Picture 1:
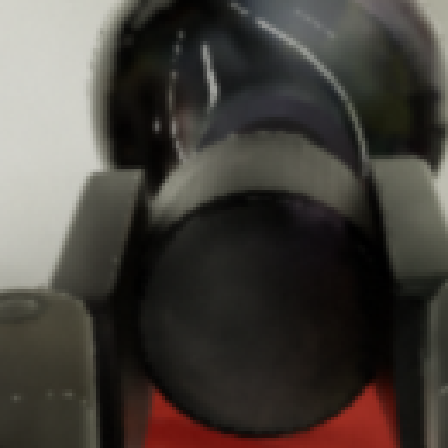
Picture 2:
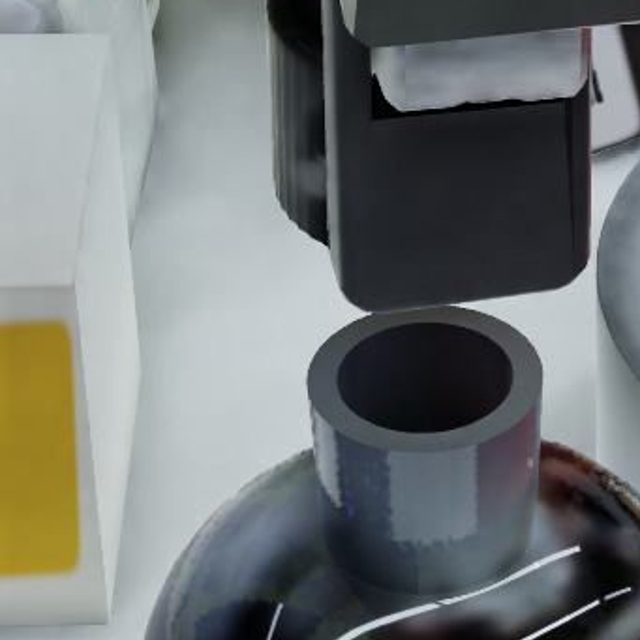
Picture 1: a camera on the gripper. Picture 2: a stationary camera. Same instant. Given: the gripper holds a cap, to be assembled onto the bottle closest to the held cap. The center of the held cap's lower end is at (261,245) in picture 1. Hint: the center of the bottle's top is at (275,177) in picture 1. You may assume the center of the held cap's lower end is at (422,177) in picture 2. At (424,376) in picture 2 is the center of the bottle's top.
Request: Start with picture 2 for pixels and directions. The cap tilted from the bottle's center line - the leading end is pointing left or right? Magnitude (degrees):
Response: Right, 0.7°
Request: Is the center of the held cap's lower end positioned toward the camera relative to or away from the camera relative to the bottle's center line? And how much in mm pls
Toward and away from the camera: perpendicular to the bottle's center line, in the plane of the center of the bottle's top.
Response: Toward, 1.9 mm
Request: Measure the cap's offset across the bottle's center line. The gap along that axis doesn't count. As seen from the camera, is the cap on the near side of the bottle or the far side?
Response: near
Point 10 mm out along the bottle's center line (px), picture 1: (276,202)
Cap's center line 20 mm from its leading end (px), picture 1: (264,315)
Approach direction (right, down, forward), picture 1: [-0.03, -0.16, 0.99]
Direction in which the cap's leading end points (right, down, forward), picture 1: [-0.03, -0.14, 0.99]
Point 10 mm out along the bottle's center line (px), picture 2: (421,291)
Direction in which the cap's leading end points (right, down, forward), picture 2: [-0.03, 0.79, 0.61]
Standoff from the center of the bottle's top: 24.5 mm
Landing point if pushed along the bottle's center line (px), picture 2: (430,389)
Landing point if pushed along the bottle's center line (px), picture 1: (260,179)
